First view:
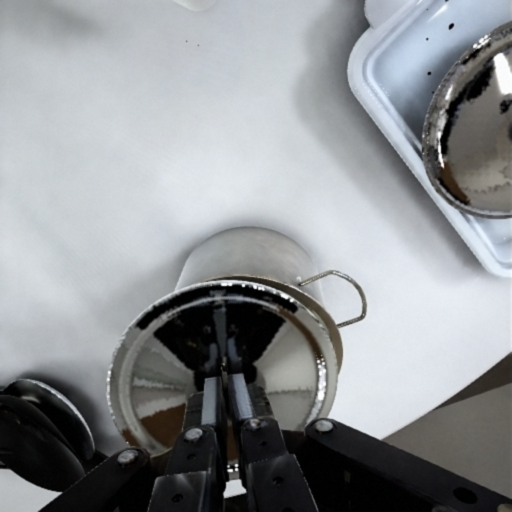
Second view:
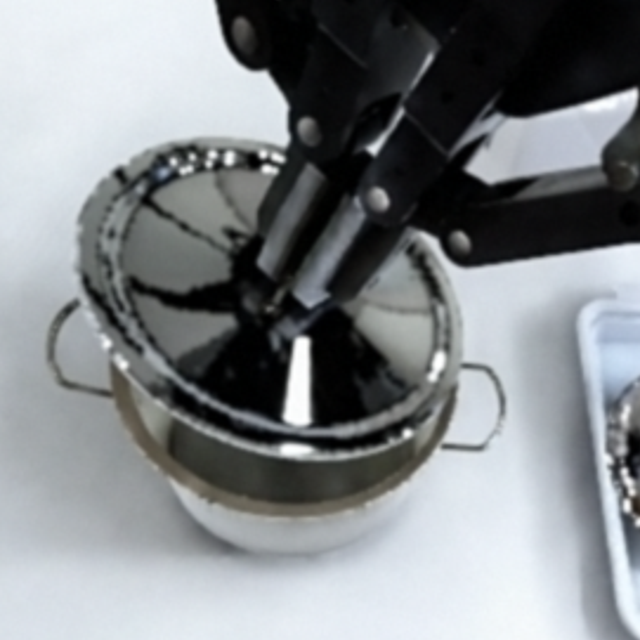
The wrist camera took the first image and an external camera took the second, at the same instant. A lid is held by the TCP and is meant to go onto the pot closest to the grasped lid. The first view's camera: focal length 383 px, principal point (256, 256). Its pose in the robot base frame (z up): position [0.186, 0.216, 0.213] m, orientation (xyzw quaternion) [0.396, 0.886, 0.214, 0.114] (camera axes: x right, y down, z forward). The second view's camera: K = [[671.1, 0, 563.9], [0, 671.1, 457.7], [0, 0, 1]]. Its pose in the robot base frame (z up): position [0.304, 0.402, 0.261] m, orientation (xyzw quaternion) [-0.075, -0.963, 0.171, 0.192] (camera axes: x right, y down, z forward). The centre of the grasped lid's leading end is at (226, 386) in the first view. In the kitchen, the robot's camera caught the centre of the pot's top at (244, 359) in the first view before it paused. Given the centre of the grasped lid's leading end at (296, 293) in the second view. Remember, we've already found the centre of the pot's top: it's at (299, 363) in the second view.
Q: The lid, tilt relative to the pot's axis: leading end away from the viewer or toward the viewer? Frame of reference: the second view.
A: Toward
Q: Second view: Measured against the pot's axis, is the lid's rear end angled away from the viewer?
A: Yes
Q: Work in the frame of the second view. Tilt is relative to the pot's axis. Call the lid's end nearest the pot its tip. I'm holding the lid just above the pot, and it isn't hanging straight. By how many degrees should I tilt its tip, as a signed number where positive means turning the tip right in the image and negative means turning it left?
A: 14°
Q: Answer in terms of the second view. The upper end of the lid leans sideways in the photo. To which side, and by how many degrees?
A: Right, 14°
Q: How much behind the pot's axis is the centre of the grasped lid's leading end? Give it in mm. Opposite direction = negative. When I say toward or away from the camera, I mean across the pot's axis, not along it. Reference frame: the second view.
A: 8.9
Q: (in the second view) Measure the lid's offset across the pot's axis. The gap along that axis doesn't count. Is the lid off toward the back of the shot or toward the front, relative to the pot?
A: Toward the back
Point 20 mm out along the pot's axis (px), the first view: (242, 390)
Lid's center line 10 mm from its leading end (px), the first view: (227, 401)
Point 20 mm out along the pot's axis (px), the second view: (299, 328)
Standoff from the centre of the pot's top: 23.6 mm
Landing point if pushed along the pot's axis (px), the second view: (296, 337)
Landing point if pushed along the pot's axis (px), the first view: (230, 349)
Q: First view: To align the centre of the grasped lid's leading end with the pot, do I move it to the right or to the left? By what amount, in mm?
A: 7.3 mm right
